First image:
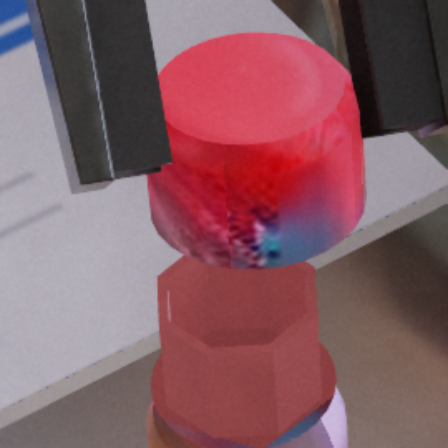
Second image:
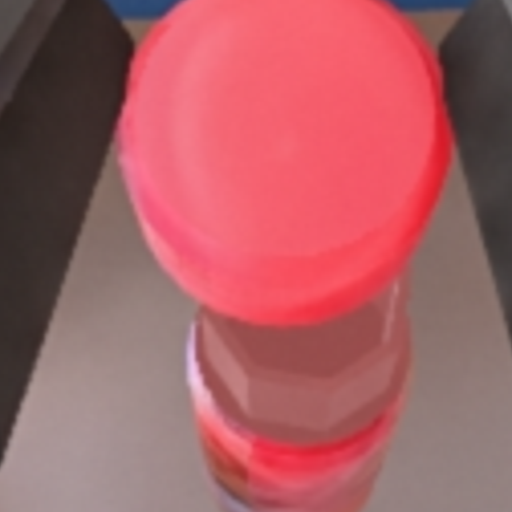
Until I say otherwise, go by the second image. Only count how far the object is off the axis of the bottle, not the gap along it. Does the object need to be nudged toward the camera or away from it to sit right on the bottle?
Toward it
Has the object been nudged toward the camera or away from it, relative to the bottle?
Away from it
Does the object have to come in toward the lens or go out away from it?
in
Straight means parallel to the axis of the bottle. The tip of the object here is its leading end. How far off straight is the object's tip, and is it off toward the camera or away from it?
7°, away from the camera
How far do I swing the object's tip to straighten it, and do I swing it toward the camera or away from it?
7°, toward the camera
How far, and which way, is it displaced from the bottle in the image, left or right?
3.4 mm left
